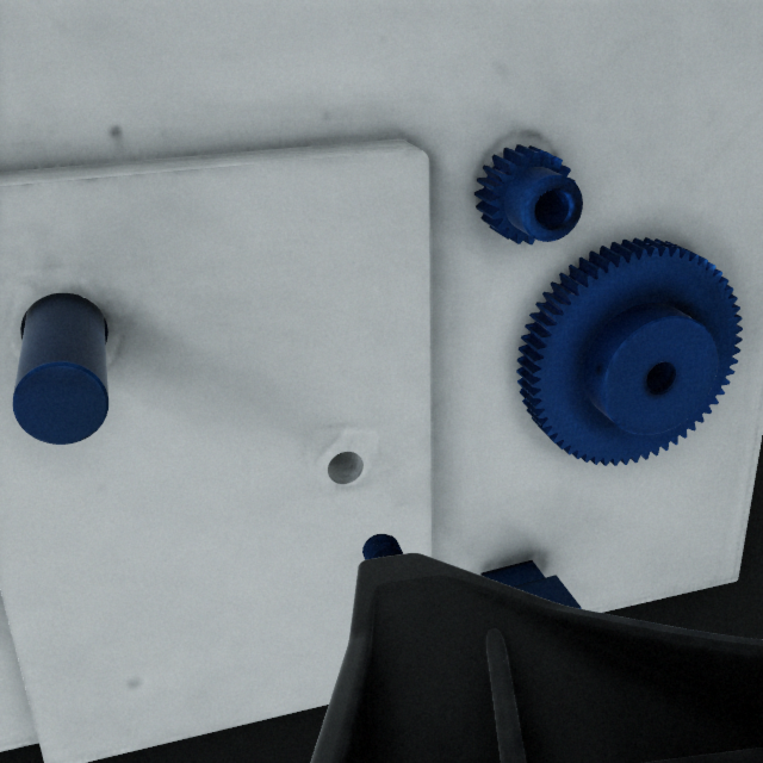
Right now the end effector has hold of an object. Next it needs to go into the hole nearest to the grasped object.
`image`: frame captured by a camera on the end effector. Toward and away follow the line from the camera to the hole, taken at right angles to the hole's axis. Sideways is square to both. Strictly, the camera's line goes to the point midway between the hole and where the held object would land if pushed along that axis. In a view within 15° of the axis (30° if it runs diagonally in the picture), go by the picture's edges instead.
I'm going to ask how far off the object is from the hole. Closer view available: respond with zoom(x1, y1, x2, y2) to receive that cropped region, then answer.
zoom(250, 400, 420, 570)
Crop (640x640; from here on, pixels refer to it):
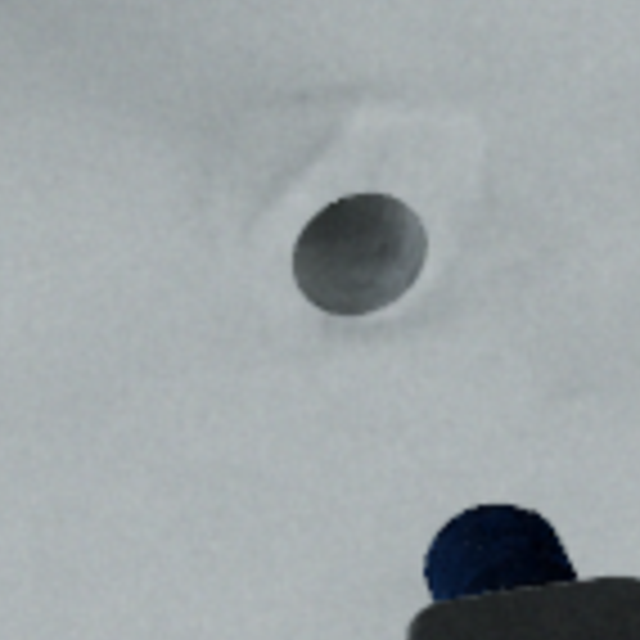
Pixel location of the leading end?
(493, 562)
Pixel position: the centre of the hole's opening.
(360, 255)
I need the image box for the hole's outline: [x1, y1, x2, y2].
[295, 195, 426, 315]
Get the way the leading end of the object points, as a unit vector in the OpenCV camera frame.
[-0.20, -0.29, 0.94]
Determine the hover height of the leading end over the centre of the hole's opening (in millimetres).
31.2
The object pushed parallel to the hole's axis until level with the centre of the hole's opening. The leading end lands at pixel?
(357, 296)
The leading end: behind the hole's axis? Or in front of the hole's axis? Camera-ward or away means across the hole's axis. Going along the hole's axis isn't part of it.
behind
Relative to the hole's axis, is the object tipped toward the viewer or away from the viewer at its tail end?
toward
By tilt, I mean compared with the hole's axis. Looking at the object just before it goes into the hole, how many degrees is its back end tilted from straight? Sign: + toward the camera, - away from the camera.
+9°
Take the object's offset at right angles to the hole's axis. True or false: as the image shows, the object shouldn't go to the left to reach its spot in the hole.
True
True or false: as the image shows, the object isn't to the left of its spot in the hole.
False
